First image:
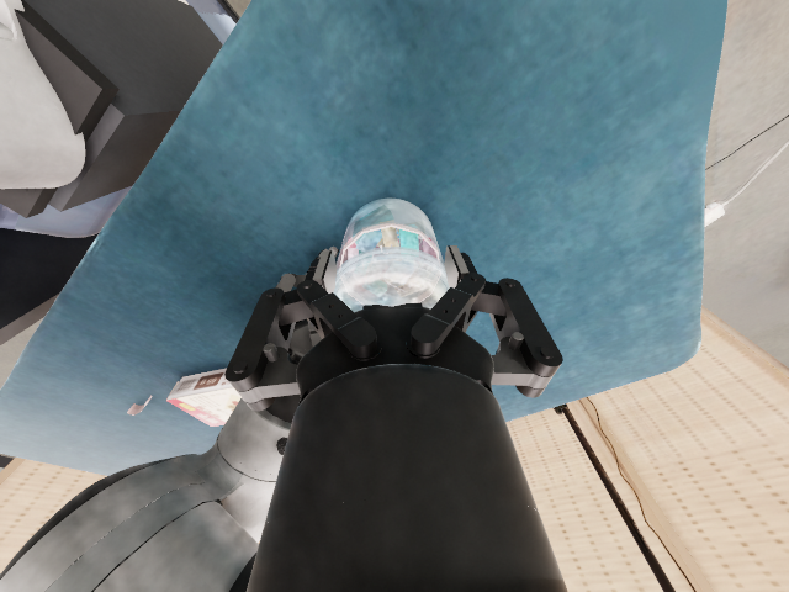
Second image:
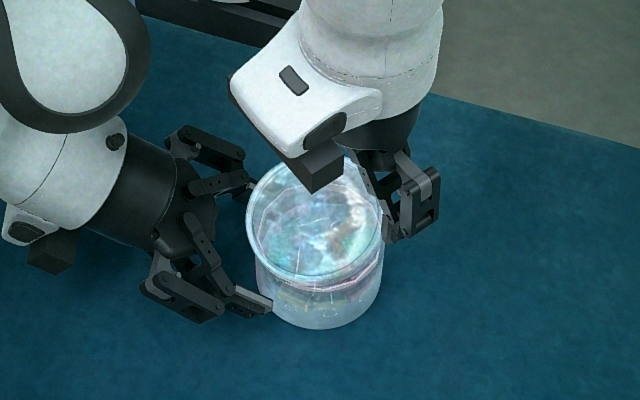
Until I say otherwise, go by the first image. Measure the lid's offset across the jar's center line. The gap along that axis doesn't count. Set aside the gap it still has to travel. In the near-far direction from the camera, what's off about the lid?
It's too far from the camera.
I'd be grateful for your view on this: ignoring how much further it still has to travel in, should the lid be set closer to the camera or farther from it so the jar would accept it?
closer
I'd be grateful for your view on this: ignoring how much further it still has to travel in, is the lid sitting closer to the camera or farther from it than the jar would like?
farther
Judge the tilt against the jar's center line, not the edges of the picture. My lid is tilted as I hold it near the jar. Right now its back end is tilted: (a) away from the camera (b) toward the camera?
a
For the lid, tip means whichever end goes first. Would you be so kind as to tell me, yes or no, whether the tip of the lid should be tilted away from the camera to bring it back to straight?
Yes
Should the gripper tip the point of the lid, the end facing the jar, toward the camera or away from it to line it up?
Away from it
